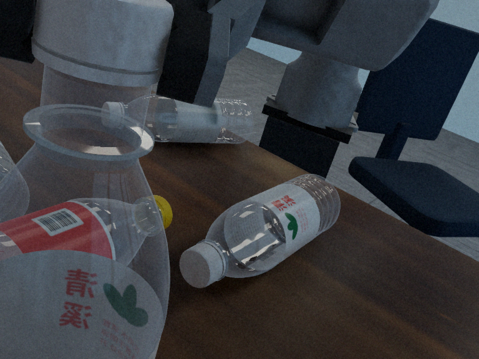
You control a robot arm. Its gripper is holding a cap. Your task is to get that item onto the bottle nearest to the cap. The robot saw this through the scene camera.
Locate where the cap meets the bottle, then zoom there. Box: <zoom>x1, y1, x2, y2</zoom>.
<zoom>0, 0, 270, 270</zoom>
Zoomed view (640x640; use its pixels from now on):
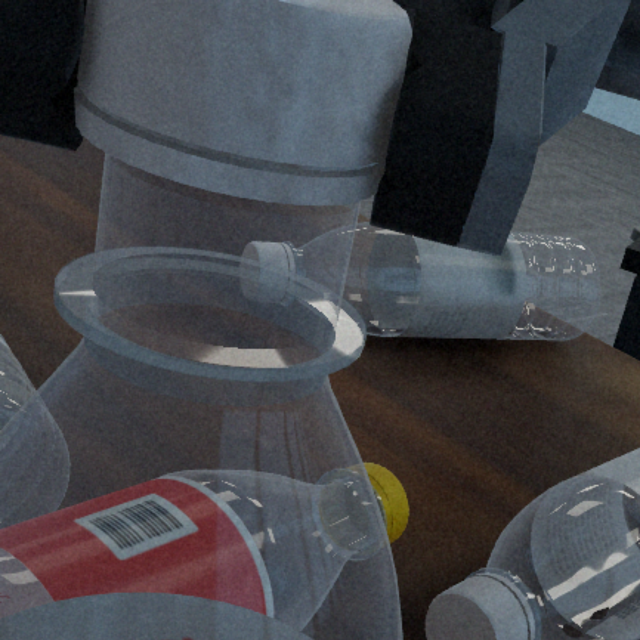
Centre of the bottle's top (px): (219, 298)
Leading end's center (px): (234, 150)
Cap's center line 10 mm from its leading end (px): (249, 55)
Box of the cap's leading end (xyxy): [73, 101, 381, 206]
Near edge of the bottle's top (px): (210, 359)
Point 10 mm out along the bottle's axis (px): (232, 212)
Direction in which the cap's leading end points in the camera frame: [-0.28, 0.87, 0.42]
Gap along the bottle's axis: 16.5 mm
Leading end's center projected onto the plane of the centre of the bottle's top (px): (212, 295)
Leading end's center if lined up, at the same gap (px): (241, 153)
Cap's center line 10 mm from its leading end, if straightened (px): (249, 54)

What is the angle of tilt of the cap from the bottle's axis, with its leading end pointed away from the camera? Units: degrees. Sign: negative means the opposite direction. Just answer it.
1

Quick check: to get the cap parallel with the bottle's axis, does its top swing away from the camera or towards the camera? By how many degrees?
Away, 1°

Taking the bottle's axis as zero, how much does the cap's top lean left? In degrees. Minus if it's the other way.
0

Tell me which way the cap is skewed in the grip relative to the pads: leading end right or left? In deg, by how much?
0°
